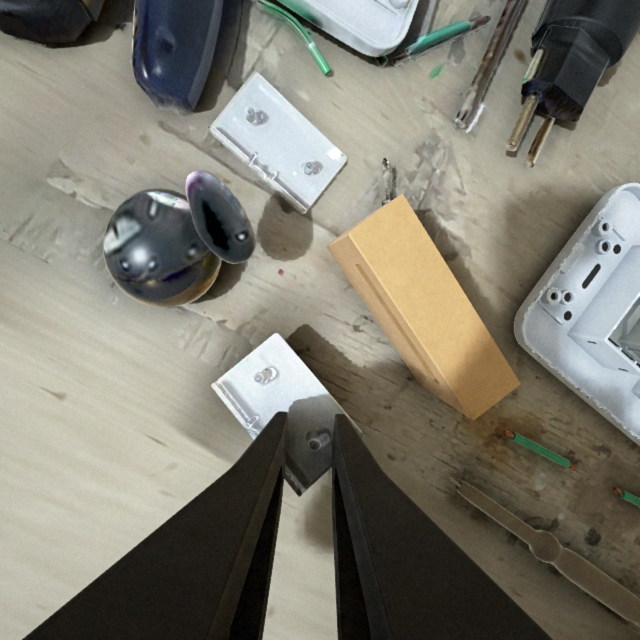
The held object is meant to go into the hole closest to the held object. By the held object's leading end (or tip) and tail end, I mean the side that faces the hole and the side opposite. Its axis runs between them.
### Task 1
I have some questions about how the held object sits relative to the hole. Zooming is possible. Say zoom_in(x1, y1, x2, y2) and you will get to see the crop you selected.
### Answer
zoom_in(170, 160, 490, 480)
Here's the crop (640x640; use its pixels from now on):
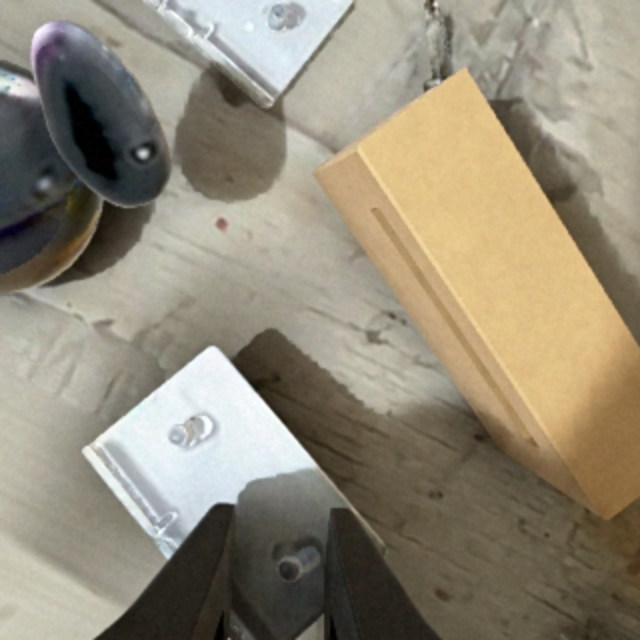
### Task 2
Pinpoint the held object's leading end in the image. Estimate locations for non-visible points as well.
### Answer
(300, 444)
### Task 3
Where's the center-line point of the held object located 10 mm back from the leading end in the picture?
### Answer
(252, 486)
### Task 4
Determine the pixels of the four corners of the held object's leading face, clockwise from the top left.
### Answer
(216, 345), (388, 548), (387, 547), (217, 347)
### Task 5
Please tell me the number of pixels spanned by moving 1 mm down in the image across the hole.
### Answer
6.4
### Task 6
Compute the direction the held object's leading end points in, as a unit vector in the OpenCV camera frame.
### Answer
[0.76, -0.63, 0.17]
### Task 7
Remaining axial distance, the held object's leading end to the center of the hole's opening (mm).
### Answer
30.7 mm
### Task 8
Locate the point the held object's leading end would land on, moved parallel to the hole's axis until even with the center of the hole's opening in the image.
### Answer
(451, 332)
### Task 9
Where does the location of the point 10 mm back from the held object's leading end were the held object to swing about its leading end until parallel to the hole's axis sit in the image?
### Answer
(249, 482)
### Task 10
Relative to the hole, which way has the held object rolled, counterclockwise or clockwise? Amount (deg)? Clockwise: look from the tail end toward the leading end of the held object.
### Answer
counterclockwise, 19°
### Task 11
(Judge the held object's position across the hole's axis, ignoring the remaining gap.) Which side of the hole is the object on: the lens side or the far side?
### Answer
the far side
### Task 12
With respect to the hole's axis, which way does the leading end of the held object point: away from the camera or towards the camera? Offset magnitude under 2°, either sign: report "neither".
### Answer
away
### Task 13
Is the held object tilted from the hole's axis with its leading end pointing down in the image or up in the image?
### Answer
up
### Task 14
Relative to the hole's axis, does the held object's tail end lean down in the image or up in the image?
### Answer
down
